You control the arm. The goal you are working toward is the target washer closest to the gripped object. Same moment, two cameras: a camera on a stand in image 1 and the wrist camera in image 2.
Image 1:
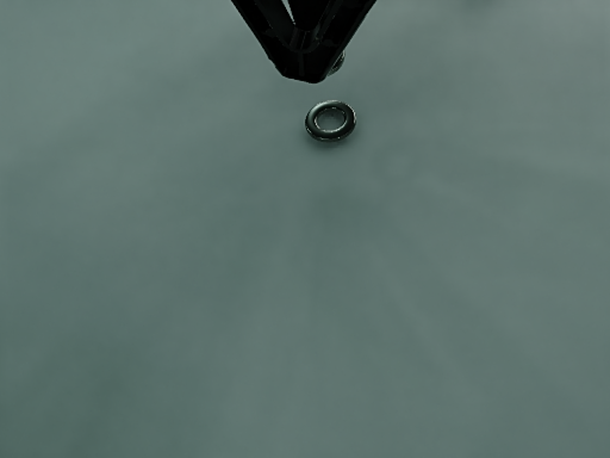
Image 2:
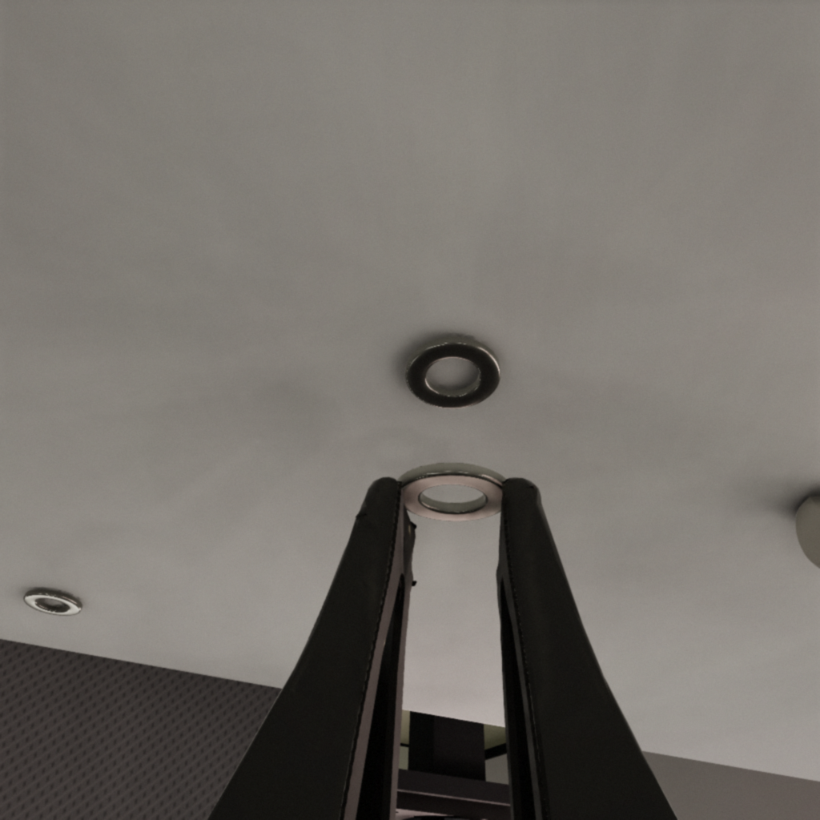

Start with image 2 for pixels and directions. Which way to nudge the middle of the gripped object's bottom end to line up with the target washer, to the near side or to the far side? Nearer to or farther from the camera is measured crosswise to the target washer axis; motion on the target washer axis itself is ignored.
far side
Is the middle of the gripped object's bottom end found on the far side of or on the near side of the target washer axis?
near side
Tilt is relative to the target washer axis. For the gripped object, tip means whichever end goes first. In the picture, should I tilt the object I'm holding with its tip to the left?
Yes
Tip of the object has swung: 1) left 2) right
2
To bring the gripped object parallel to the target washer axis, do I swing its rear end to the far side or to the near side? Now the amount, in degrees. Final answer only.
8 deg to the near side
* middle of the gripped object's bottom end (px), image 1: (313, 55)
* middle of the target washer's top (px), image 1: (330, 118)
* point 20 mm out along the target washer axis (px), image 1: (325, 77)
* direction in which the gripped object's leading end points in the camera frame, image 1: [0.01, 0.39, 0.92]
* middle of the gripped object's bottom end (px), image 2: (452, 489)
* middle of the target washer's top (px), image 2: (452, 378)
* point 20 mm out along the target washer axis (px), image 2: (453, 457)
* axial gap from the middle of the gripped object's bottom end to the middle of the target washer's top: 29 mm
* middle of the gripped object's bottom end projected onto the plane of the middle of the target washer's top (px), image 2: (451, 369)
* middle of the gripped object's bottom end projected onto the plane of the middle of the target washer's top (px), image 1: (323, 118)
